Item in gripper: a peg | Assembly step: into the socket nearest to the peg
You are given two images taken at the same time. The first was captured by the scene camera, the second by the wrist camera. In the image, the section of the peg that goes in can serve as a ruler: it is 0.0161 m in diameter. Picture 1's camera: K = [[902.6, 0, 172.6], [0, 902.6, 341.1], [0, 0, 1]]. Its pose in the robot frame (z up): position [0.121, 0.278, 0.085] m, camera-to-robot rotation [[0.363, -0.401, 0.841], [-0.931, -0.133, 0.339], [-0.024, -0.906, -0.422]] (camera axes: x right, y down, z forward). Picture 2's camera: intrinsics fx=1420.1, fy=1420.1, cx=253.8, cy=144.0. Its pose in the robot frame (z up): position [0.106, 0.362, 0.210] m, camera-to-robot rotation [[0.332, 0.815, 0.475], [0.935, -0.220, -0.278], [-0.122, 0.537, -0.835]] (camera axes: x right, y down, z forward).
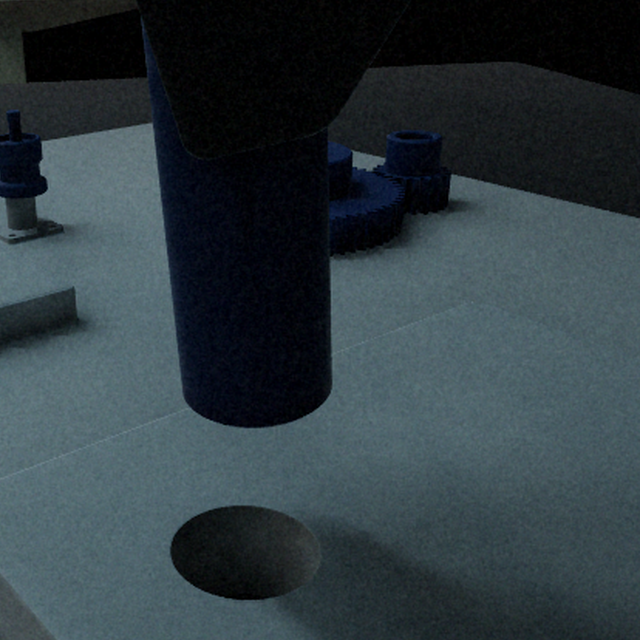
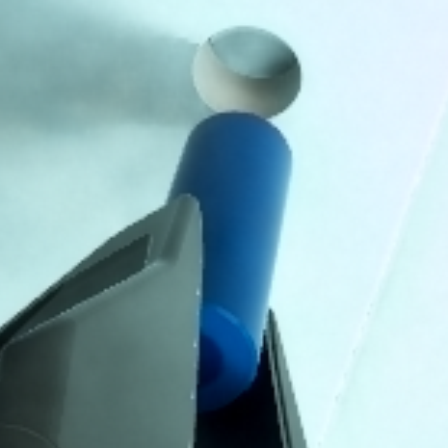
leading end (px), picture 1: (256, 388)
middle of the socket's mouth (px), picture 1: (245, 548)
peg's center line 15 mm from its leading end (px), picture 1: (248, 261)
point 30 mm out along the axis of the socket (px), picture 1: (248, 304)
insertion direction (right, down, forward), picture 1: [0.02, 0.91, 0.42]
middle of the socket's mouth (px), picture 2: (247, 75)
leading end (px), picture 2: (238, 159)
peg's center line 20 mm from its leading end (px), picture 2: (220, 229)
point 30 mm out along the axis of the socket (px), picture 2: (219, 183)
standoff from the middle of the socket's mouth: 18.9 mm
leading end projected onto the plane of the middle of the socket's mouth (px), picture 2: (254, 93)
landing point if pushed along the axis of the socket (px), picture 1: (254, 531)
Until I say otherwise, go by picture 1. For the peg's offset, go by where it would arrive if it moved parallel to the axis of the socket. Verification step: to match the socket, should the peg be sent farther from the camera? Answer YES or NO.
NO
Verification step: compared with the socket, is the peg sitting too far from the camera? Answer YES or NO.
YES
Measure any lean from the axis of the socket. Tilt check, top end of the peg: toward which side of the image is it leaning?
Left
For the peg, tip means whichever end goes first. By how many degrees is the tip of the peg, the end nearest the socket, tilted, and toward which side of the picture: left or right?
4° to the right
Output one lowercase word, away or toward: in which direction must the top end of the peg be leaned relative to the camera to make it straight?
away
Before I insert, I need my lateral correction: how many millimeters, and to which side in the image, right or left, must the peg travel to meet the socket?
1.0 mm, left
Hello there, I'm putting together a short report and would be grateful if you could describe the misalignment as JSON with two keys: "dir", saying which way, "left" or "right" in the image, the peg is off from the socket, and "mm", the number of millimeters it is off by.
{"dir": "right", "mm": 1.0}
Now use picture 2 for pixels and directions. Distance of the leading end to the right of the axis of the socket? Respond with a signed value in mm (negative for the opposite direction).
1.7
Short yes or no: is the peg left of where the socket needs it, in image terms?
No
